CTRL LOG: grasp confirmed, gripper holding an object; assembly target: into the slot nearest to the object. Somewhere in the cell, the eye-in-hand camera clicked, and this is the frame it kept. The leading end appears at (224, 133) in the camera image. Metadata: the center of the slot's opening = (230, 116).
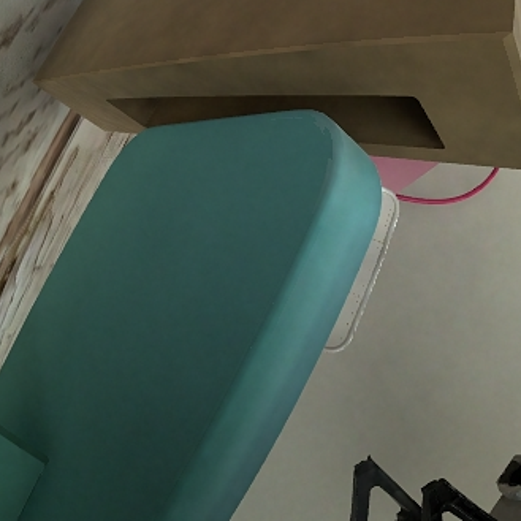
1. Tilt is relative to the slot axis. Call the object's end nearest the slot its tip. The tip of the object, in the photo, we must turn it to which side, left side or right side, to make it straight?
left

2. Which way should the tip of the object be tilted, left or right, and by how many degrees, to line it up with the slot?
Left, 4 degrees

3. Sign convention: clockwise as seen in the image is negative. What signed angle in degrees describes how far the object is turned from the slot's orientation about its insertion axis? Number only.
11

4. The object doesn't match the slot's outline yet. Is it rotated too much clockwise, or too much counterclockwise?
It's rotated too much counterclockwise.

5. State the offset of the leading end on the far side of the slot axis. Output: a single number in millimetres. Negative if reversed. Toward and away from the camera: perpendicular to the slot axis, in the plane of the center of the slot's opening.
-0.8

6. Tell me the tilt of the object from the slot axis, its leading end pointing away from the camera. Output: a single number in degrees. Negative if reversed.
1

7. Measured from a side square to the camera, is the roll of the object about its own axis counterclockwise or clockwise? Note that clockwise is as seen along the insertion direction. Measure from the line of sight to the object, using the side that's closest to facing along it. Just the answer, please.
clockwise
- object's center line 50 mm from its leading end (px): (98, 368)
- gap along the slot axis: 3.9 mm
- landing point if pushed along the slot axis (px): (232, 115)
